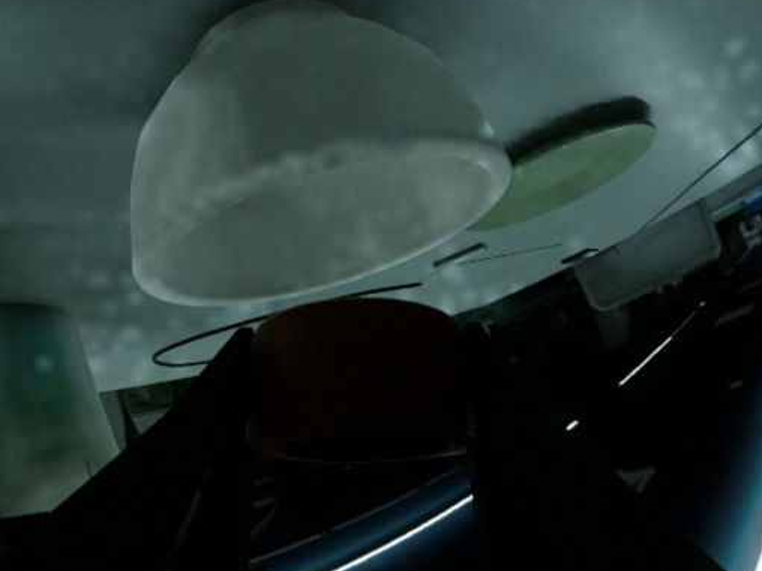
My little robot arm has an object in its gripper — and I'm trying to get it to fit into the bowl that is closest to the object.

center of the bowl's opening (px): [331, 248]
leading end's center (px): [358, 340]
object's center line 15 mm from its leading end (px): [359, 402]
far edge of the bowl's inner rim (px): [341, 282]
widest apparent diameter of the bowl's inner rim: 349 px
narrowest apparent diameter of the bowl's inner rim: 109 px
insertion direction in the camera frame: [-0.30, -0.90, 0.31]
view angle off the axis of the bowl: 74°
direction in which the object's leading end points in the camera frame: [-0.02, -0.81, 0.59]
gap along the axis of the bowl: 24.4 mm
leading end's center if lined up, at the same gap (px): [360, 341]
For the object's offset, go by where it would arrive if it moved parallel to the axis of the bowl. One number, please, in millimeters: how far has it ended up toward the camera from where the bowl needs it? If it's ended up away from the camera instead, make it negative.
+4.2 mm
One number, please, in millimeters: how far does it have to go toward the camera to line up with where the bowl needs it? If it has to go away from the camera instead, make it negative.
-4.2 mm
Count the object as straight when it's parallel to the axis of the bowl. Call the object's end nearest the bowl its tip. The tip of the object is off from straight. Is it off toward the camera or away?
away
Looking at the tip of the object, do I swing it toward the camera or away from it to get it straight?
Toward
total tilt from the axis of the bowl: 23°
